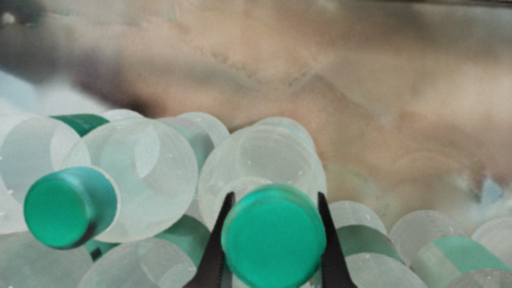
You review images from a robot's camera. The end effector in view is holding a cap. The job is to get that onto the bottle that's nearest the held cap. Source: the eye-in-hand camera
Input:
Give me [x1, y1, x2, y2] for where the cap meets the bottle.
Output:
[150, 78, 360, 288]
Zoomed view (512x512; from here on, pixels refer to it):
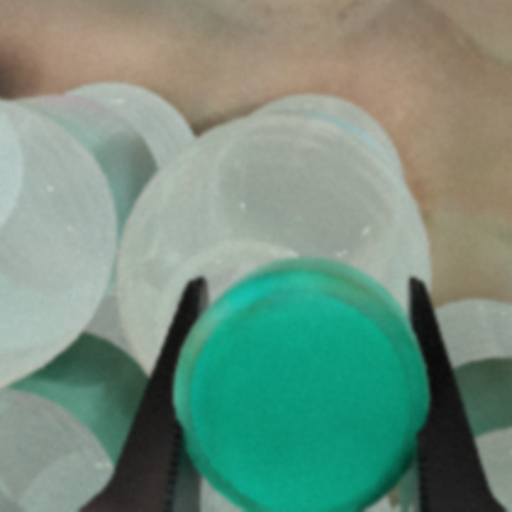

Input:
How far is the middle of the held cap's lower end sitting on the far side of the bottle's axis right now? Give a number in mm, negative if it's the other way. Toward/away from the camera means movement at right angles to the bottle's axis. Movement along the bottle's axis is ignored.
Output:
-7.0

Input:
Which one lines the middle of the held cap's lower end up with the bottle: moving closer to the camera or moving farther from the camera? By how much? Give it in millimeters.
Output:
7.0 mm farther

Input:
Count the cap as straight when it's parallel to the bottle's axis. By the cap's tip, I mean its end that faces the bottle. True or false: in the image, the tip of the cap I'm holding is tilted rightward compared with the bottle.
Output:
True

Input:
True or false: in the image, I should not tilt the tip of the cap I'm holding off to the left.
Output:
False

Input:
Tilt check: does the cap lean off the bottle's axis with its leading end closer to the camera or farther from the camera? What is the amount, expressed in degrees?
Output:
6° farther

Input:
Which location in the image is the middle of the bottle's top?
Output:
(234, 365)

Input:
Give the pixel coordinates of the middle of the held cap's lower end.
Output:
(307, 370)

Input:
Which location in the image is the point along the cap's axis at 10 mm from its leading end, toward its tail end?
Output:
(302, 387)

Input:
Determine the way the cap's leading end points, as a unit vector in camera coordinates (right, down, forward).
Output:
[0.11, 0.01, 0.99]

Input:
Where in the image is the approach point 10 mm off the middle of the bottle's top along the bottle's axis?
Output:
(225, 388)

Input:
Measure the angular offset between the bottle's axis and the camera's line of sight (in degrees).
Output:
20

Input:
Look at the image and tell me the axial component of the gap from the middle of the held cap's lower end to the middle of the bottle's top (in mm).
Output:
12.9

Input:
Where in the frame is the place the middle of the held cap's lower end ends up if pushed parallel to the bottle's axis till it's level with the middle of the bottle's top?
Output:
(311, 341)
